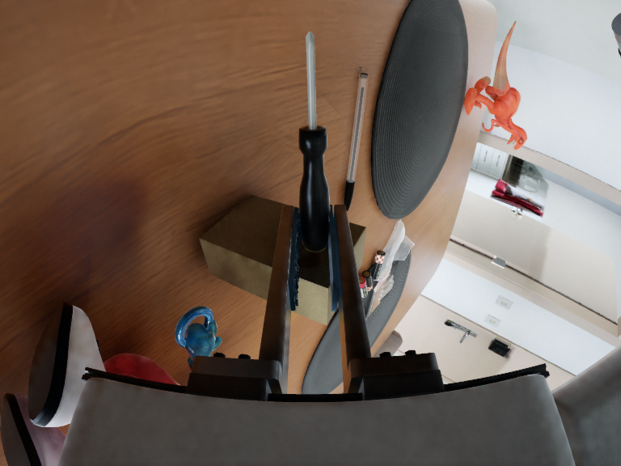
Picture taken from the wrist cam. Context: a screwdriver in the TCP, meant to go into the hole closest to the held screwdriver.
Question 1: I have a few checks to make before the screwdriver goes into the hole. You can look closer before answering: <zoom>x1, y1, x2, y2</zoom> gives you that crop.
<zoom>240, 170, 400, 330</zoom>
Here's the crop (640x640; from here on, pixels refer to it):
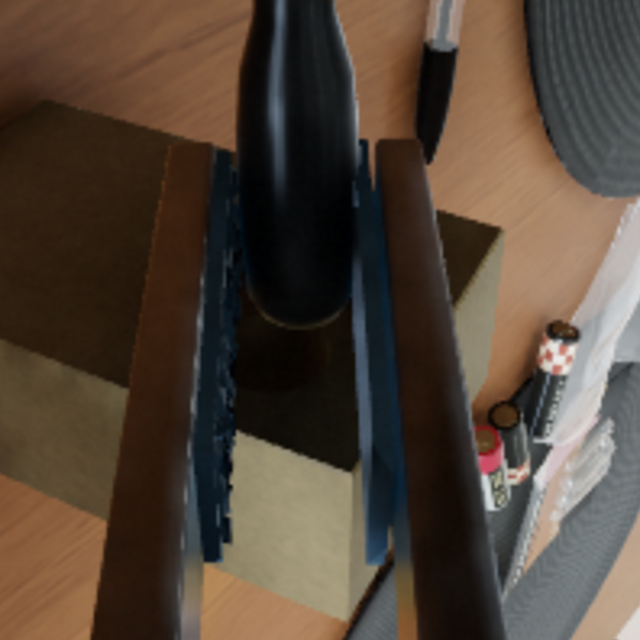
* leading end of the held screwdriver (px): (301,307)
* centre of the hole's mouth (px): (272,351)
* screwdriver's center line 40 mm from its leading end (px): (295,43)
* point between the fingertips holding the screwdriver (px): (296,201)
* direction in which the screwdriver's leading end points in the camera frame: [0.03, 0.81, 0.59]
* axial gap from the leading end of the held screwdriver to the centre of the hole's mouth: 6.0 mm
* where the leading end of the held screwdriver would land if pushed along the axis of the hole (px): (301,339)
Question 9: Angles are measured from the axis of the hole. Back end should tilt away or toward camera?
toward
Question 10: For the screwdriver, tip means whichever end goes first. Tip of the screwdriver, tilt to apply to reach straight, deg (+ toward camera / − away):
-2.6°
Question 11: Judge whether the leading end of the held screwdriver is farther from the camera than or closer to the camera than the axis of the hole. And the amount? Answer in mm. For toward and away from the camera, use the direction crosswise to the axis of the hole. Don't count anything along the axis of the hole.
farther, 2.2 mm
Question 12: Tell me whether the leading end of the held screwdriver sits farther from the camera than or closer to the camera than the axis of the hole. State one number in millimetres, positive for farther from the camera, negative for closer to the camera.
+2.2
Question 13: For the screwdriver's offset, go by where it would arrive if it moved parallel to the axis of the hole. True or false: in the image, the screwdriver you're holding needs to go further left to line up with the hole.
True
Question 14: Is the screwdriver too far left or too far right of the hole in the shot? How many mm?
Right, 4.1 mm
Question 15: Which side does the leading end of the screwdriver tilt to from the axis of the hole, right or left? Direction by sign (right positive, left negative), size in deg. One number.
+0.5
